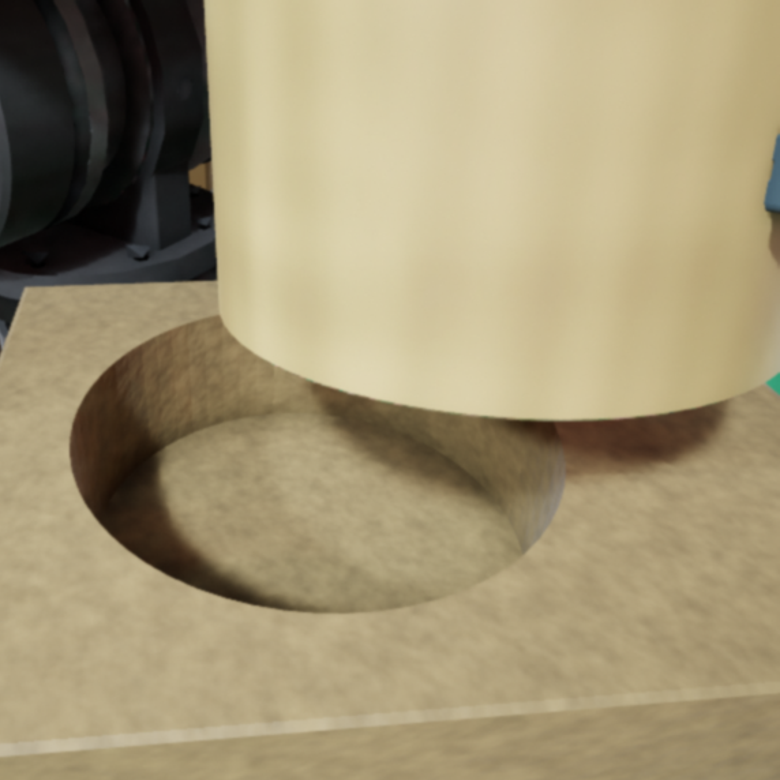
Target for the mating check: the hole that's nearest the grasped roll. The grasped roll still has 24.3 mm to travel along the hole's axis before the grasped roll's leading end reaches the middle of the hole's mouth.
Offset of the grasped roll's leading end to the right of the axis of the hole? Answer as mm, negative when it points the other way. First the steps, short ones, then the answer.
Leading end at [479, 299], hole at [313, 419]
Gap along the axis ≈ 24.3 mm
Pushed straight in, it lands at [455, 424]
Its miss has a component of 141.2 px to the right
Scale that way ≈ 5.82 px/mm
Offset = 141.2 / 5.82 = 24.3 mm
Final answer: +24.3

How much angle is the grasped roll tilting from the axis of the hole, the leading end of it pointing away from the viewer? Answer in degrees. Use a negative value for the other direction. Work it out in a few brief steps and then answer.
If it were straight, the grasped roll would be seen about 64° from end-on
It's seen about 72° from end-on
Its tail end leans 72 - 64 = 8° away from the viewer, so its leading end points toward the viewer
Final answer: -8
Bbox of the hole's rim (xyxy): [70, 306, 563, 613]
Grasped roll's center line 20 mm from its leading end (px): [494, 167]
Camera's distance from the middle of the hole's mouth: 13.1 cm
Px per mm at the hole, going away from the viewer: 3.4
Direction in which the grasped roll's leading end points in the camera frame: [0.02, 0.90, 0.44]
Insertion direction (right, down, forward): [-0.01, 0.82, 0.57]
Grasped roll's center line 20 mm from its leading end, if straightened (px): [505, 172]
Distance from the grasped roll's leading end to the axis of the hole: 24.6 mm
